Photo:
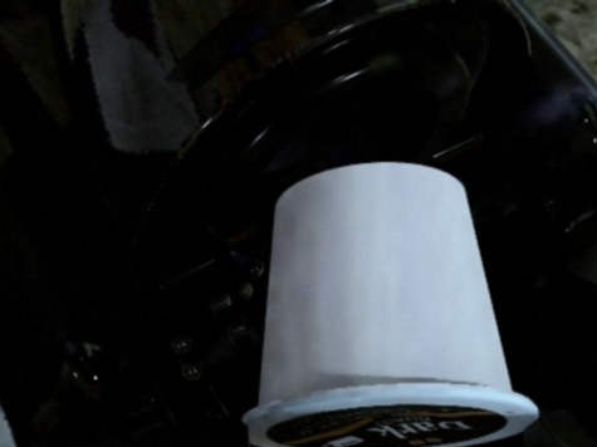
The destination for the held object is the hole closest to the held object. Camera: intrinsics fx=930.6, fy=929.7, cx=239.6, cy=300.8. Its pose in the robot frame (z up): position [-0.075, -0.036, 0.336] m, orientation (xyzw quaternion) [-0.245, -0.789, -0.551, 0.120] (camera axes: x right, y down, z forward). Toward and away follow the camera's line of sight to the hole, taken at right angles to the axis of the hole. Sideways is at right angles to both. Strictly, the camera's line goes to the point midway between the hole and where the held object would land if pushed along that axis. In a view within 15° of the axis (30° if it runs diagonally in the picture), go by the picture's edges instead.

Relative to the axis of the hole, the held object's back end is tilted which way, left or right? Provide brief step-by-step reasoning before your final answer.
Leading end at (369, 206)
30 mm back along its center line: (380, 358)
If it were straight, that would be at (454, 335)
The difference has a component of 74.2 px left
At about 5.62 px/mm, that's 74.2 / 5.62 = 13.2 mm
Its back end leans asin(13.2 / 30) = 26° that way, so its leading end points right
So: Left

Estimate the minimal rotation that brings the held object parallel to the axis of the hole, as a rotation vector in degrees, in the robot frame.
[-2, -26, 0]

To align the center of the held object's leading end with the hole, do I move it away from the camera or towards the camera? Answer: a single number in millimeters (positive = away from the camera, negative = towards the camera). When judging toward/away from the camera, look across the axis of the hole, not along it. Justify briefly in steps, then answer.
Leading end at (369, 206), hole at (343, 166)
Gap along the axis ≈ 17.4 mm
Pushed straight in, it lands at (324, 138)
Its miss has a component of 34.5 px towards the camera
Scale that way ≈ 2.14 px/mm
Offset = 34.5 / 2.14 = 16.1 mm
So: +16.1

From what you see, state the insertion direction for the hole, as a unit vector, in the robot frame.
[0.00, 0.00, -1.00]

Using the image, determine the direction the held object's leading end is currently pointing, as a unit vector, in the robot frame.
[-0.45, 0.04, -0.89]

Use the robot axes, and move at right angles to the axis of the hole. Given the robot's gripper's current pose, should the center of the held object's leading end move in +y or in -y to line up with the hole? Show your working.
Move right ≈ 0.1 mm, along [-1.00, -0.10, 0.00]
Move away from the camera ≈ 16.1 mm, along [-0.10, 1.00, 0.00]
y: 0.1 × -0.1 + 16.1 × 1.0 = 16.1 mm
So: +y

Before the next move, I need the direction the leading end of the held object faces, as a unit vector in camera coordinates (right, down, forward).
[-0.02, -0.95, 0.32]
